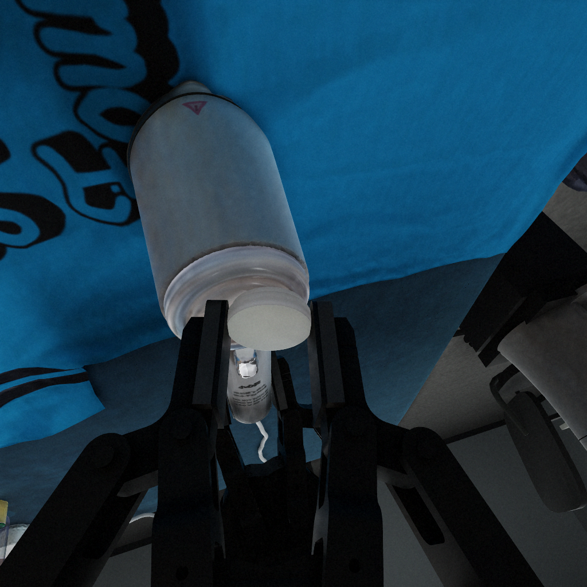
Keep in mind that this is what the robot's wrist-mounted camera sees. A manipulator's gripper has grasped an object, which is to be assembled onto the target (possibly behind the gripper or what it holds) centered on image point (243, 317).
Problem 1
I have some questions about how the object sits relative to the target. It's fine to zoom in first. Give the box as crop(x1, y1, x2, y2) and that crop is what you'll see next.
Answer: crop(140, 160, 420, 440)
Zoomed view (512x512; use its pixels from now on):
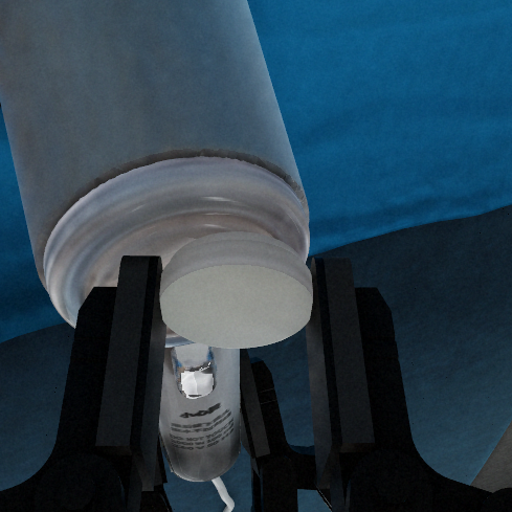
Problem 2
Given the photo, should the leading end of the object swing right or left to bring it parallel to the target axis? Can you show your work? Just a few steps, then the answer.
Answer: Leading end at [236, 274]
10 mm back along its center line: [236, 318]
If it were straight, that would be at [250, 316]
The difference has a component of 13.3 px left
At about 5.3 px/mm, that's 13.3 / 5.3 = 2.5 mm
Its tail end leans asin(2.5 / 10) = 14° that way, so its leading end points right
Answer: Left
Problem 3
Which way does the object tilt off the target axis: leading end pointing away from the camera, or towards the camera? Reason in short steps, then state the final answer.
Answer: Leading end at [236, 274]
10 mm back along its center line: [236, 318]
If it were straight, that would be at [250, 316]
The difference has a component of 0.8 px towards the camera
At about 2.73 px/mm, that's 0.8 / 2.73 = 0.3 mm
Its tail end leans asin(0.3 / 10) = 2° that way, so its leading end points away from the camera
Answer: Away
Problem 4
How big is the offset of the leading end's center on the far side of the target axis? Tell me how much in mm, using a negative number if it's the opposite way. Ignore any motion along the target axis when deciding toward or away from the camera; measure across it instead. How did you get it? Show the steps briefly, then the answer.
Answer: Leading end at [236, 274], target at [190, 287]
Gap along the axis ≈ 4.6 mm
Pushed straight on, it lands at [231, 257]
Its miss has a component of 18.0 px towards the camera
Scale that way ≈ 2.82 px/mm
Offset = 18.0 / 2.82 = 6.4 mm
Answer: -6.4
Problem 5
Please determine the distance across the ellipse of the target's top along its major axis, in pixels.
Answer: 194
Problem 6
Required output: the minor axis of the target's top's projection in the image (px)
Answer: 110
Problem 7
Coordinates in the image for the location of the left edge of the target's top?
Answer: [95, 315]
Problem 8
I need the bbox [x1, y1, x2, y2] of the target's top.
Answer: [93, 223, 281, 341]
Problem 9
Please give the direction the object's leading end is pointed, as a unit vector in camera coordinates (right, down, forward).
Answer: [-0.04, -0.79, 0.62]
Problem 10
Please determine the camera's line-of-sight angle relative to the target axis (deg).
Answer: 55
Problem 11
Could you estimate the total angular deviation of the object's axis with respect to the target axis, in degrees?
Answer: 15
